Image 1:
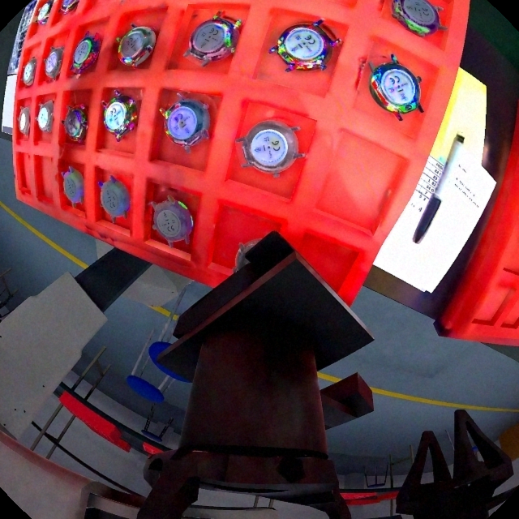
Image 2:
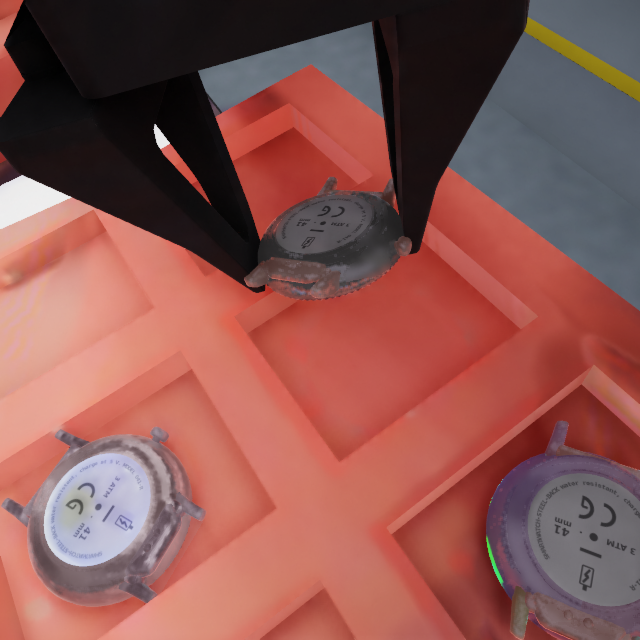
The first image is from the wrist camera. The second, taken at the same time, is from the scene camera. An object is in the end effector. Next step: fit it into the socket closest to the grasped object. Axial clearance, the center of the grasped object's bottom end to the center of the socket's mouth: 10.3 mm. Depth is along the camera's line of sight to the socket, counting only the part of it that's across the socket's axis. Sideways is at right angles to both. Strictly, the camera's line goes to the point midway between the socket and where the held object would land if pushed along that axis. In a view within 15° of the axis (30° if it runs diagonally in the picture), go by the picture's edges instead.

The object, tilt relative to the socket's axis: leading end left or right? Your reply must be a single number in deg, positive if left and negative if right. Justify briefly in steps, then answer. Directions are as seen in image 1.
Leading end at [261, 259]
10 mm back along its center line: [261, 266]
If it were straight, that would be at [258, 265]
The difference has a component of 3.5 px right
At about 1.24 px/mm, that's 3.5 / 1.24 = 2.8 mm
Its tail end leans asin(2.8 / 10) = 16° that way, so its leading end points left
Answer: 16
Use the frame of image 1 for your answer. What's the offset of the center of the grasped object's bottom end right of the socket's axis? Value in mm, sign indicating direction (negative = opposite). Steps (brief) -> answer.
Leading end at [261, 259], socket at [241, 247]
Gap along the axis ≈ 10.3 mm
Pushed straight in, it lands at [263, 253]
Its miss has a component of 22.3 px right
Scale that way ≈ 1.14 px/mm
Offset = 22.3 / 1.14 = 19.6 mm
Answer: 19.6
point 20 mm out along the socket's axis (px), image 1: [235, 258]
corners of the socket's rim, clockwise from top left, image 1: [219, 202], [283, 223], [261, 287], [207, 267]
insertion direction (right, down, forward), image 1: [0.20, -0.48, 0.86]
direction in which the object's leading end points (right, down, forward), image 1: [-0.07, -0.57, 0.82]
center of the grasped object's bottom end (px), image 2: [332, 254]
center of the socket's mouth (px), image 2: [379, 316]
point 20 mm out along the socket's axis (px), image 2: [377, 274]
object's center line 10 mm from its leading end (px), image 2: [324, 225]
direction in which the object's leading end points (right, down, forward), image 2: [0.26, 0.71, 0.66]
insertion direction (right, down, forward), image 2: [0.12, 0.53, 0.84]
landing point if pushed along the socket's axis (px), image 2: [336, 275]
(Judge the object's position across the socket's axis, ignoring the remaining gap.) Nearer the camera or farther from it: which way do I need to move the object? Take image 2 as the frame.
Nearer the camera.
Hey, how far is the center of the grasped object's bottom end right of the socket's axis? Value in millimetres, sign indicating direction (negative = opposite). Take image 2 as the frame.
-11.2
